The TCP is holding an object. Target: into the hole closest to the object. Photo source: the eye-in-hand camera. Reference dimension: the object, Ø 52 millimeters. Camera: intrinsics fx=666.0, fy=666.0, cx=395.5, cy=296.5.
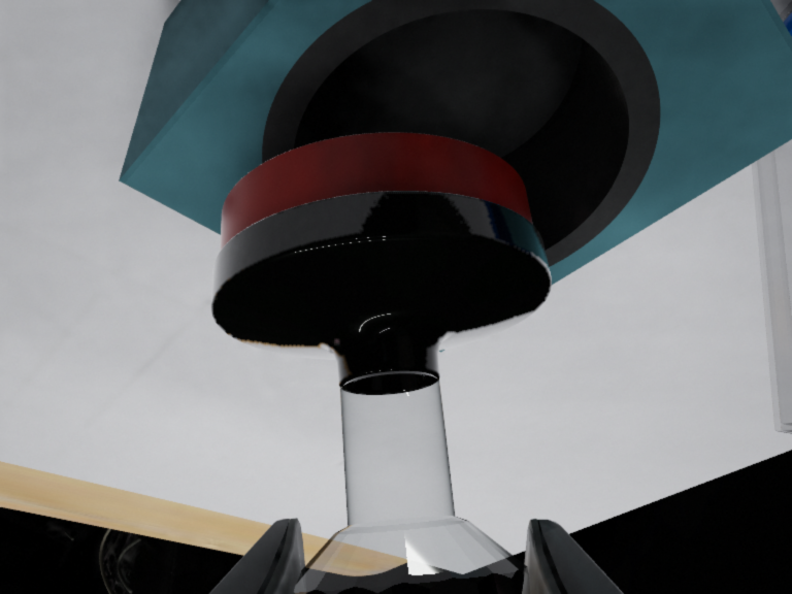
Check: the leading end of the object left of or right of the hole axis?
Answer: left

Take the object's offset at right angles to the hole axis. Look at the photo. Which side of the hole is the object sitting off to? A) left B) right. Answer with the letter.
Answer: A

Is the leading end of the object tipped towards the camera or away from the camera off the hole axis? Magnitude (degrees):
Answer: 18° towards

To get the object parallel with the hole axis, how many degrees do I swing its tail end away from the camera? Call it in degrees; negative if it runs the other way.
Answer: -18

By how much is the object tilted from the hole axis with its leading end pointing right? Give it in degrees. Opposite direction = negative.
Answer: 1
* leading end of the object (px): [376, 221]
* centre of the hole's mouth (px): [460, 169]
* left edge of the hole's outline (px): [297, 193]
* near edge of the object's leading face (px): [350, 134]
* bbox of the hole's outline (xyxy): [294, 9, 629, 277]
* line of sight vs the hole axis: 41°
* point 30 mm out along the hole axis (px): [487, 303]
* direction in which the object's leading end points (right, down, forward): [-0.09, -0.93, 0.36]
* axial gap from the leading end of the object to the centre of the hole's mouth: 10.3 mm
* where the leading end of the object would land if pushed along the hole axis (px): [372, 180]
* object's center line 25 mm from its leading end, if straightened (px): [385, 345]
